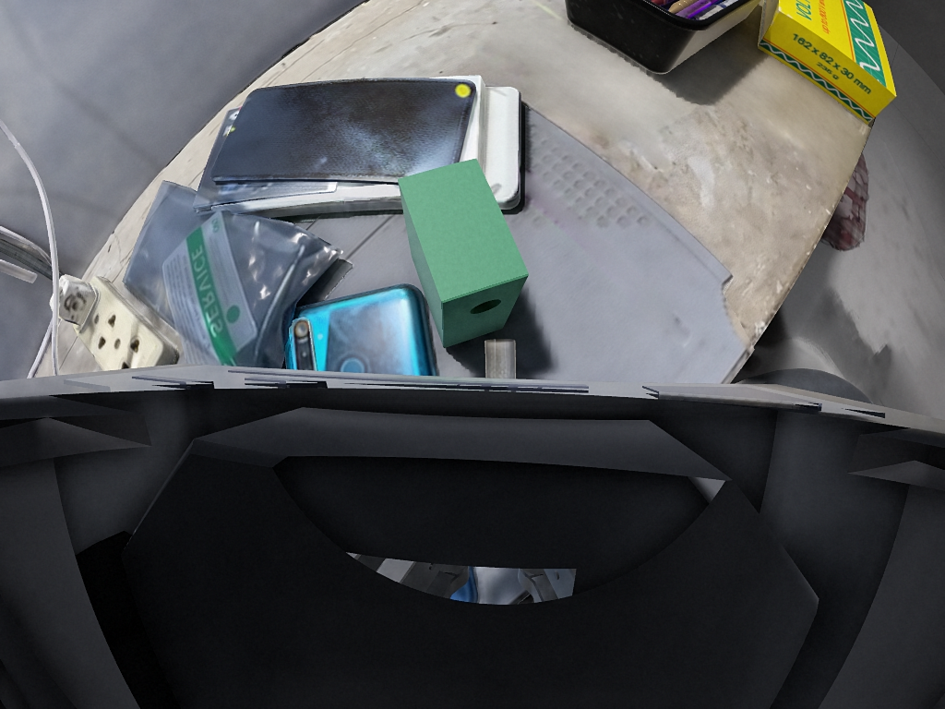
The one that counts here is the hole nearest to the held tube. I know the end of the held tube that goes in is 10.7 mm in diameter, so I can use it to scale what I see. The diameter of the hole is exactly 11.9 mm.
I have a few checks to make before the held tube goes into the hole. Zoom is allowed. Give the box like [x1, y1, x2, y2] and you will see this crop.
[420, 260, 550, 390]
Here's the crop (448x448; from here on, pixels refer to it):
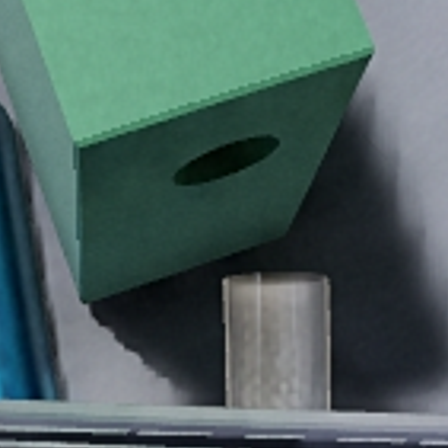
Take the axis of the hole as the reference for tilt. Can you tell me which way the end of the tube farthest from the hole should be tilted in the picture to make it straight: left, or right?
Right
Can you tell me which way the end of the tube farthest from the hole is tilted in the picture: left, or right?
Left
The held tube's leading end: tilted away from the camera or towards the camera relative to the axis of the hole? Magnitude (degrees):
towards, 3°
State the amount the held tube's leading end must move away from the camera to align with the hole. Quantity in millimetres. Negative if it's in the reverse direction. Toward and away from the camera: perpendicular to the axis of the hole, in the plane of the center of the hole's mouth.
0
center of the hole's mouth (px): (226, 161)
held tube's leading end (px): (276, 278)
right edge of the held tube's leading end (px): (328, 277)
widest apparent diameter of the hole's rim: 115 px
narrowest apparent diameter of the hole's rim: 30 px
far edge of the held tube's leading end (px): (279, 284)
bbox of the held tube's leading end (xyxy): [223, 272, 328, 284]
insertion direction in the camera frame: [-0.34, -0.92, 0.17]
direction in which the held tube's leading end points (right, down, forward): [-0.02, -1.00, 0.08]
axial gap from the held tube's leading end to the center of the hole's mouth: 13 mm
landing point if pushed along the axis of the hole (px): (230, 160)
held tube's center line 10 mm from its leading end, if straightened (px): (310, 369)
